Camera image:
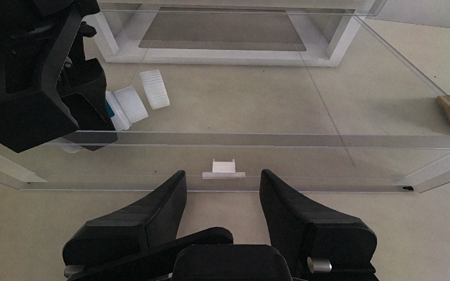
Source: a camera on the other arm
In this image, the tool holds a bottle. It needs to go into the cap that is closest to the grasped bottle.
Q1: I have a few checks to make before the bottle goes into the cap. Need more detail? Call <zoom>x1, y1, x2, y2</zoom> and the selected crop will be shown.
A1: <zoom>90, 40, 190, 140</zoom>
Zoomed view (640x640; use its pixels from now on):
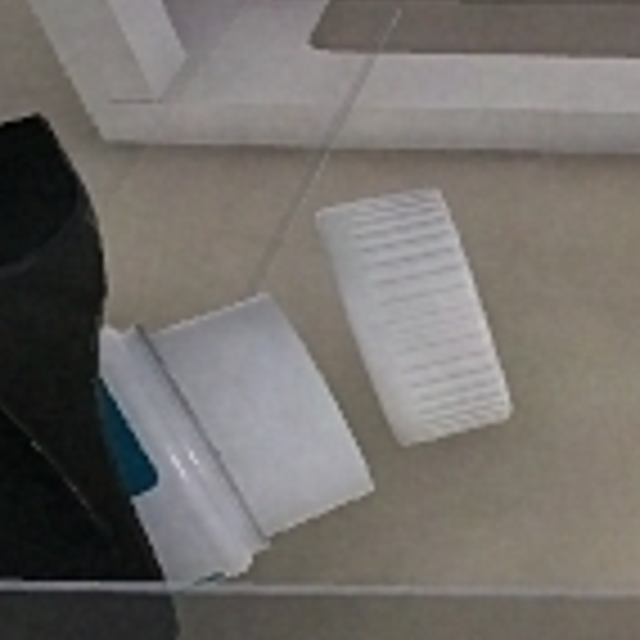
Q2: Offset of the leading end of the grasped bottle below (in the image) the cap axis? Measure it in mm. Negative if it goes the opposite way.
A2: 7.4
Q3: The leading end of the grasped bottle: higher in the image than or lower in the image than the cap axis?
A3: Lower
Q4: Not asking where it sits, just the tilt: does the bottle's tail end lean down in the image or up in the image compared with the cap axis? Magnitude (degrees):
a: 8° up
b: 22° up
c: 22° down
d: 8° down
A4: d
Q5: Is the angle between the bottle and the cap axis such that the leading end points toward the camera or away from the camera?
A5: Away
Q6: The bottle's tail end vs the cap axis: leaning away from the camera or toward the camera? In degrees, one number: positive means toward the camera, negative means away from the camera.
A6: 11
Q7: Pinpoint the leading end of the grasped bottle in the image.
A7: (320, 395)
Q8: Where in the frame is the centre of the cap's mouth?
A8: (360, 332)
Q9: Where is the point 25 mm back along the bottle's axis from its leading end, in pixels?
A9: (146, 464)
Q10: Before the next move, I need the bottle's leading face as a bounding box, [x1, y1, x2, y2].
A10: [265, 293, 373, 490]
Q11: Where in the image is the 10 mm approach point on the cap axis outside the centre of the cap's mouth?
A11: (293, 348)
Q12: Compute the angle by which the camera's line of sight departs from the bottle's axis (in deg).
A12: 85°
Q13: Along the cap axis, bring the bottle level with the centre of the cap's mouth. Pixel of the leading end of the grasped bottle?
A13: (375, 382)
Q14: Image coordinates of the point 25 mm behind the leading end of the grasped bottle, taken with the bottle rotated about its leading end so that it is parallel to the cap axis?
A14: (139, 440)
